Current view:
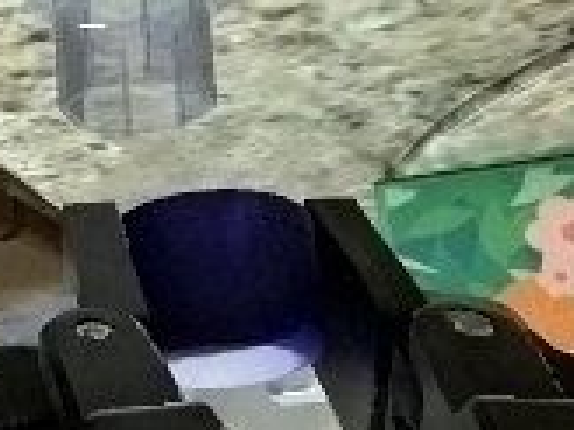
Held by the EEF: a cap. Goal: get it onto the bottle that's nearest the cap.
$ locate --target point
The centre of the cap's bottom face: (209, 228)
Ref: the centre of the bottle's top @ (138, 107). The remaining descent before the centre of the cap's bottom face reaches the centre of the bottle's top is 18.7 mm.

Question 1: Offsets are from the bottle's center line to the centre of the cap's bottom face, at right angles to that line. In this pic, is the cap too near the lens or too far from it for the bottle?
Too far
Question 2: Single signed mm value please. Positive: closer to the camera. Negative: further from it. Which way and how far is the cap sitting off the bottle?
-2
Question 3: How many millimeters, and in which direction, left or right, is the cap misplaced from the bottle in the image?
9 mm, right
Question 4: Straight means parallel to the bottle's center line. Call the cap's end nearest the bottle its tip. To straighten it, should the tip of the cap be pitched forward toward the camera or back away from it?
The tip should be pitched forward toward the camera.
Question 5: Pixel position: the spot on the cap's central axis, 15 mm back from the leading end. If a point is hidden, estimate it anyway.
(218, 328)
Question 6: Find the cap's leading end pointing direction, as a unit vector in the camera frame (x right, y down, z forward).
[-0.03, -0.91, 0.42]
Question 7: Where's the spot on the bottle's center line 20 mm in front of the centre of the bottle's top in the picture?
(146, 237)
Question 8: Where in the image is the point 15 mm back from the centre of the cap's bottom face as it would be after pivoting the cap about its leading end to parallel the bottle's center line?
(217, 331)
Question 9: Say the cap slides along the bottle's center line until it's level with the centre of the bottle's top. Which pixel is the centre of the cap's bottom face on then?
(199, 108)
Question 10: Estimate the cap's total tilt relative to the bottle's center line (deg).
6
